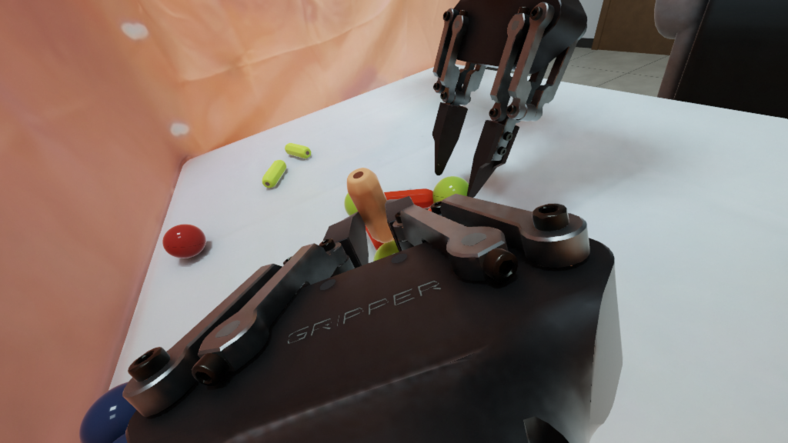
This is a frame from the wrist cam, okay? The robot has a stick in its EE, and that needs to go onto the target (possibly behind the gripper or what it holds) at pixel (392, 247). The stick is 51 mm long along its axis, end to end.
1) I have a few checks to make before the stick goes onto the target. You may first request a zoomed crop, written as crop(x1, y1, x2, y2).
crop(330, 150, 460, 280)
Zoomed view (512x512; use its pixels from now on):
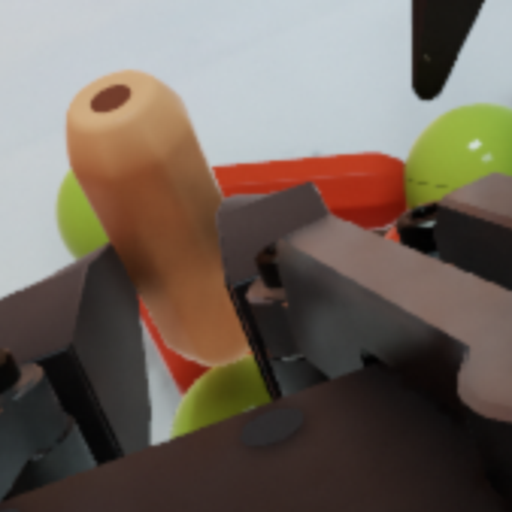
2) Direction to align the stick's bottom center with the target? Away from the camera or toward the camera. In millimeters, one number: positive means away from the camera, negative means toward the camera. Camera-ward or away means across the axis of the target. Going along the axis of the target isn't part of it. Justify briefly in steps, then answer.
Bottom at (225, 337), target at (243, 385)
Gap along the axis ≈ 9.8 mm
Pushed straight on, it lands at (237, 376)
Its miss has a component of 10.8 px away from the camera
Scale that way ≈ 4.2 px/mm
Offset = 10.8 / 4.2 = 2.6 mm
Answer: -2.6
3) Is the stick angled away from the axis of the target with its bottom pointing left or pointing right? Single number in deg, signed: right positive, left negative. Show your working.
Bottom at (225, 337)
50 mm back along its center line: (112, 101)
If it were straight, that would be at (143, 84)
The difference has a component of 35.3 px left
At about 7.39 px/mm, that's 35.3 / 7.39 = 4.8 mm
Its rear end leans asin(4.8 / 50) = 6° that way, so its bottom points right
Answer: 6
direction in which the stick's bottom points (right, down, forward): [0.29, 0.67, 0.68]
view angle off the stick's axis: 45°
